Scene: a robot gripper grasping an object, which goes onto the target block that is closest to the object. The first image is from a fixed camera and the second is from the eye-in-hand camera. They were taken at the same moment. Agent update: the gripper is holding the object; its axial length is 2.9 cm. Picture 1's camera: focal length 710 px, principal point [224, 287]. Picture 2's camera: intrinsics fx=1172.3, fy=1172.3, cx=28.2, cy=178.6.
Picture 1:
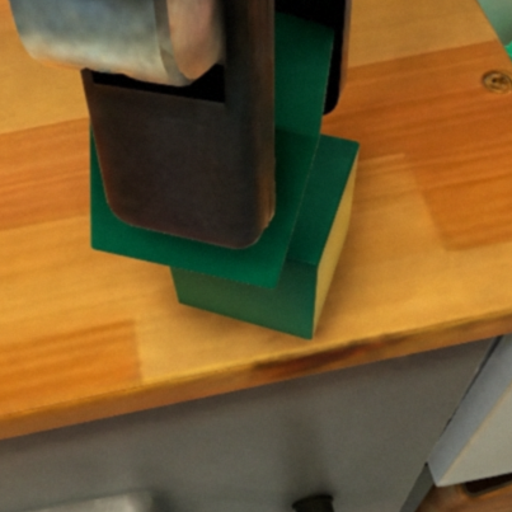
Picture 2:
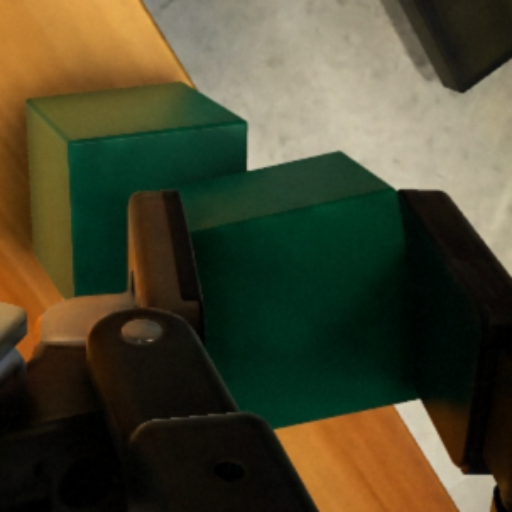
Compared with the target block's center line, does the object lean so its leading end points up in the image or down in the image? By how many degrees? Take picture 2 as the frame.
Down, 7°

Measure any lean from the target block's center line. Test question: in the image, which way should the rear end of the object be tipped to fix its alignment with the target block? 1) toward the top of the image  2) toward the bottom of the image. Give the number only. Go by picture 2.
2

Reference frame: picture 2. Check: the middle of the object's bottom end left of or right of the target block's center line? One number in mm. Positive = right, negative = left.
14.4

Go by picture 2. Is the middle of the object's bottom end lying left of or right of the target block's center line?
Right

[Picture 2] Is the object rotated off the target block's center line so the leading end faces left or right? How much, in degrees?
Right, 14°

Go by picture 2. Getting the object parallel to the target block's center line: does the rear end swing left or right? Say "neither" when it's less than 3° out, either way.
Right

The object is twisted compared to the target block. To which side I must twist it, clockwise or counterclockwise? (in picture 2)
Clockwise

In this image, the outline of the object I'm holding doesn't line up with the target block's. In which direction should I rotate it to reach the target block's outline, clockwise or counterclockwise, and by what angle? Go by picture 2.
Clockwise, 9°.

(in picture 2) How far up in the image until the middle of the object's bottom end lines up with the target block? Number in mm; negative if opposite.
4.9

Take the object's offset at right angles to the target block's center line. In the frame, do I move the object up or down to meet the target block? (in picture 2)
up
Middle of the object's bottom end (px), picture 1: [200, 209]
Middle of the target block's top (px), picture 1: [261, 181]
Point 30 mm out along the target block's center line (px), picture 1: [255, 51]
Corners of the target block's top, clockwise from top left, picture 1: [212, 108], [361, 140], [318, 267], [155, 225]
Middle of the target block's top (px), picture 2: [161, 221]
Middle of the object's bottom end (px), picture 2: [265, 260]
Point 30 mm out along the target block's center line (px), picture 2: [238, 295]
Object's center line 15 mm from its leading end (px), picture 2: [284, 287]
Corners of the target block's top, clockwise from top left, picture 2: [67, 141], [250, 119], [248, 295], [75, 321]
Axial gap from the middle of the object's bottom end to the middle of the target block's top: 7.6 mm
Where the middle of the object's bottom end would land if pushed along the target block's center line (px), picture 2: [245, 243]
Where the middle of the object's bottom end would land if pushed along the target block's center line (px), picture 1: [205, 235]
